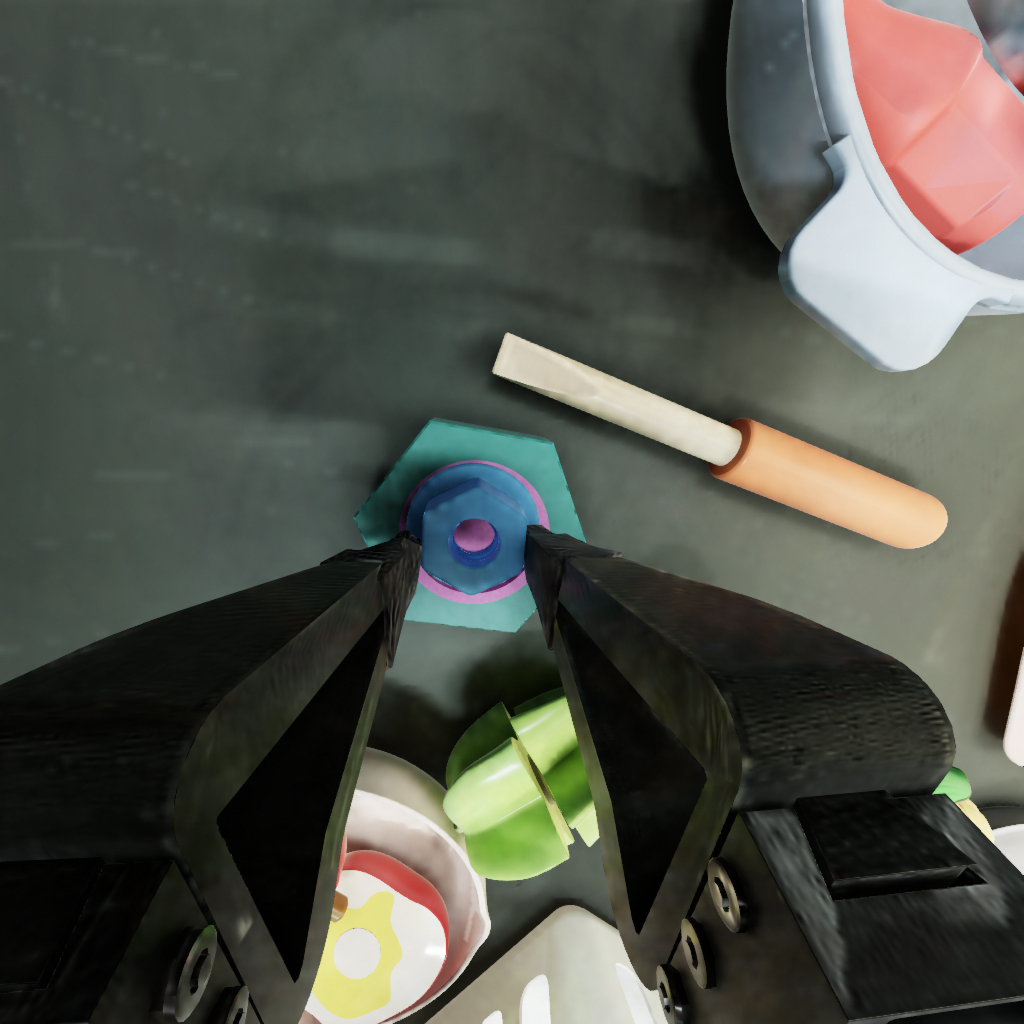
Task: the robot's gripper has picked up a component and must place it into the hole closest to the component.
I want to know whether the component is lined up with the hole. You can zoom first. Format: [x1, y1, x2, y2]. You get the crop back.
[290, 360, 580, 650]
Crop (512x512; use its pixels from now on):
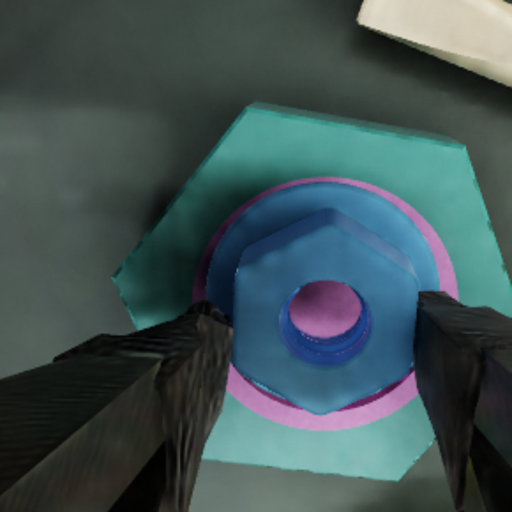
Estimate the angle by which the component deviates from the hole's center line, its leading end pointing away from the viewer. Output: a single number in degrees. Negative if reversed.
-1
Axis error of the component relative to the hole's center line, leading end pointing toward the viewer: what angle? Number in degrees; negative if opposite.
1
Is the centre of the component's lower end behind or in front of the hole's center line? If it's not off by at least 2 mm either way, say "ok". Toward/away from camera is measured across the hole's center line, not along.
In front
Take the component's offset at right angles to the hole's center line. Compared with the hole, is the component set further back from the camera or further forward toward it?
Further forward
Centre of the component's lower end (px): (324, 294)
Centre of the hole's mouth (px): (327, 309)
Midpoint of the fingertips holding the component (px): (323, 317)
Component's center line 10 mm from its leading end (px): (325, 316)
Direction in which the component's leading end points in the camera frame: [-0.09, -0.27, 0.96]
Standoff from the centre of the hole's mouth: 7 mm
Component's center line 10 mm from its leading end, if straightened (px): (325, 315)
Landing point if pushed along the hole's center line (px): (324, 282)
